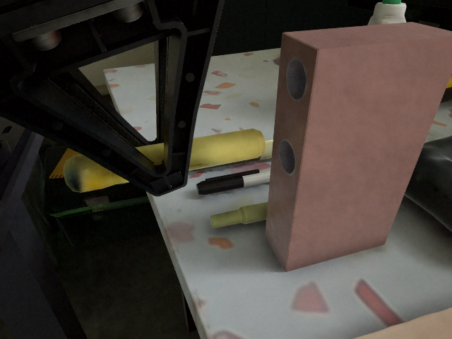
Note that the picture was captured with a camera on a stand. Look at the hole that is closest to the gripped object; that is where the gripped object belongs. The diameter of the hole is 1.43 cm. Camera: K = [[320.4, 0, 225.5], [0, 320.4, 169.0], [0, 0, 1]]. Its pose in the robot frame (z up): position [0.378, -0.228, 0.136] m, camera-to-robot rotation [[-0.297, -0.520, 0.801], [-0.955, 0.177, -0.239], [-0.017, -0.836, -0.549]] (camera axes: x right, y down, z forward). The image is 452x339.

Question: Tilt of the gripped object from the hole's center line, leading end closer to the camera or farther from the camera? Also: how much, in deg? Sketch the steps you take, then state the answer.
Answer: If it were straight, the gripped object would be seen about 69° from end-on
It's seen about 68° from end-on
Its rear end leans 69 - 68 = 1° closer to the camera, so its leading end points farther from the camera
Answer: farther, 1°

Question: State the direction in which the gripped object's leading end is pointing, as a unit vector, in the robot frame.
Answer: [0.02, -1.00, -0.01]

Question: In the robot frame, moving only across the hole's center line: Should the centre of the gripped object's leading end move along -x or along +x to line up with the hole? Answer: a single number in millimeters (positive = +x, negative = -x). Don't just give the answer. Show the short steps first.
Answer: Move down in the image ≈ 8.4 mm, along [-0.54, 0.00, -0.84]
Move farther from the camera ≈ -2.2 mm, along [0.84, 0.00, -0.54]
x: 8.4 × -0.54 + -2.2 × 0.84 = -6.4 mm
Answer: -6.4

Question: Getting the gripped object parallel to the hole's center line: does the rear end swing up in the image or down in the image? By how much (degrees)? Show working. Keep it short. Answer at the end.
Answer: Leading end at [260, 142]
50 mm back along its center line: [143, 162]
If it were straight, that would be at [143, 162]
The difference has a component of 0.7 px down in the image
At about 2.54 px/mm, that's 0.7 / 2.54 = 0.3 mm
Its rear end leans asin(0.3 / 50) = 0° that way
Answer: 0°

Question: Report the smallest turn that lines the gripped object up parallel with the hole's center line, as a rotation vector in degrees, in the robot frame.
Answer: [0, 0, -1]

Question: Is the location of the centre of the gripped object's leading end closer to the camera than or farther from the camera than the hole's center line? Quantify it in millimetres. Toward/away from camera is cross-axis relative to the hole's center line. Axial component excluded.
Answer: farther, 2.2 mm

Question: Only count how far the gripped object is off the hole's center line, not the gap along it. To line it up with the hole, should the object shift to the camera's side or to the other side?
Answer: the camera's side
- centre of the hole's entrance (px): [286, 157]
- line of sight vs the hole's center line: 65°
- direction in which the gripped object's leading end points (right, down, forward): [0.95, -0.18, 0.26]
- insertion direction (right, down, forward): [0.95, -0.18, 0.24]
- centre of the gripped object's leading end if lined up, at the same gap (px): [266, 161]
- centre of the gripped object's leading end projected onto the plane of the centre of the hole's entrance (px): [281, 138]
